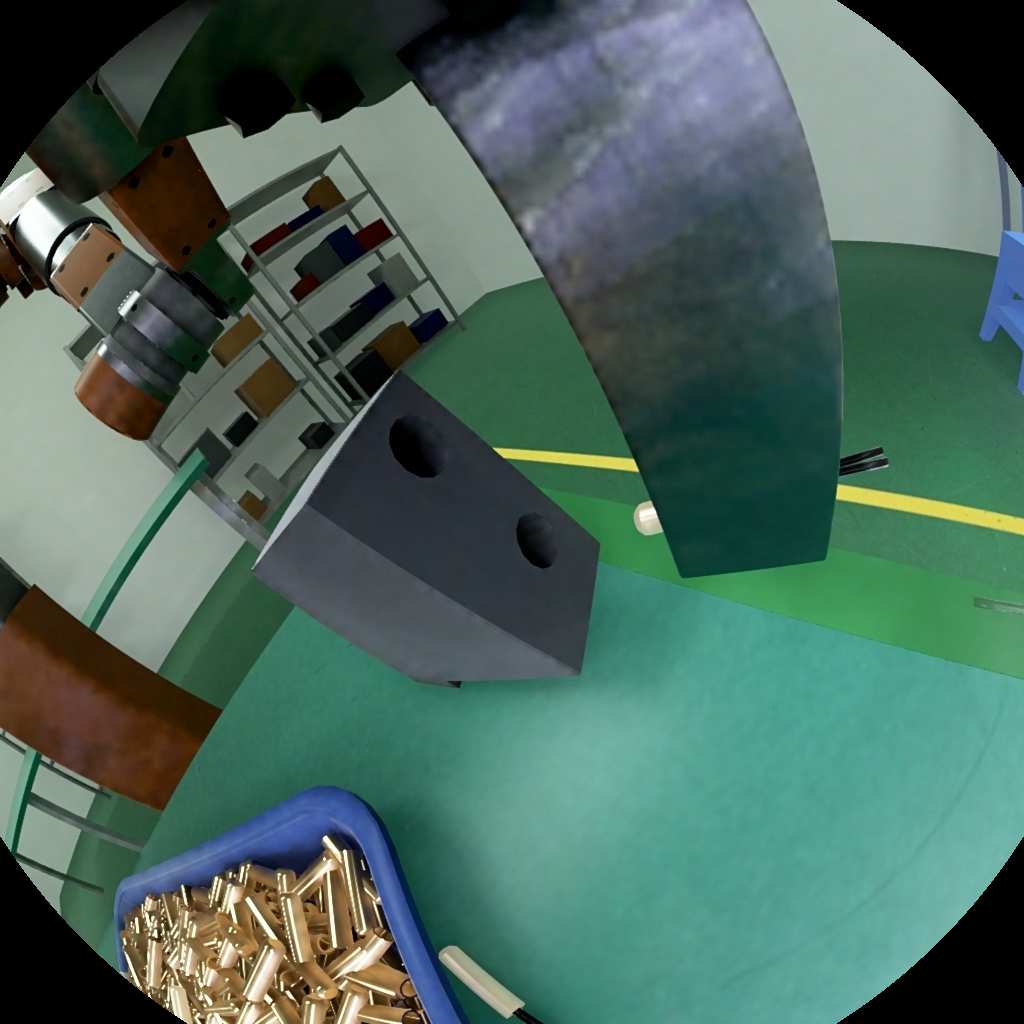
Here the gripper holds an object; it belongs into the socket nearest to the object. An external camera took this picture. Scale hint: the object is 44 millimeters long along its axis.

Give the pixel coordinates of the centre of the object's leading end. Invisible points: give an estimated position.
[638, 521]
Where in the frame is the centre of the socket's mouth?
[538, 539]
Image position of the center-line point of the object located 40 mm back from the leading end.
[864, 458]
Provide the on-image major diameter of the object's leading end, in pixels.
32 px
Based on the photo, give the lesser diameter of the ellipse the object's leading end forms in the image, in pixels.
11 px
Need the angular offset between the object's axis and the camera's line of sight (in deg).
69 degrees
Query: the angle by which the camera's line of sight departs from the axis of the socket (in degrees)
51 degrees
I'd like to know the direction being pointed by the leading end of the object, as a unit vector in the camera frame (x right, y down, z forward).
[-0.76, 0.24, 0.60]
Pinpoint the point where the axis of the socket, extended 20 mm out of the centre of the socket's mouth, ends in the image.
[623, 507]
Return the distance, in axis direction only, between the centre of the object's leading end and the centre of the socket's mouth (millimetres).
20 mm
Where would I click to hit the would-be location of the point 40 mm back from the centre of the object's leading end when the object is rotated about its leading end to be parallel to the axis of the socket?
[860, 435]
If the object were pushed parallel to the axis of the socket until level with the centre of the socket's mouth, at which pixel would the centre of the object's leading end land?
[552, 551]
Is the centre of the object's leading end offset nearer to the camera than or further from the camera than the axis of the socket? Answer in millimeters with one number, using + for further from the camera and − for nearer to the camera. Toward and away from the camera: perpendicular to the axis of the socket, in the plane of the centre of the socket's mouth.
3
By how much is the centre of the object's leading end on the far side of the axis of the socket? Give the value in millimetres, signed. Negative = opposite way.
3
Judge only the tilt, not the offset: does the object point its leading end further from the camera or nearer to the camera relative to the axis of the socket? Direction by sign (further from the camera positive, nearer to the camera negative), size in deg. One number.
-5
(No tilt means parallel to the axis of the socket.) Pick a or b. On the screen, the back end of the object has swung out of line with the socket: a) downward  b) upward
a
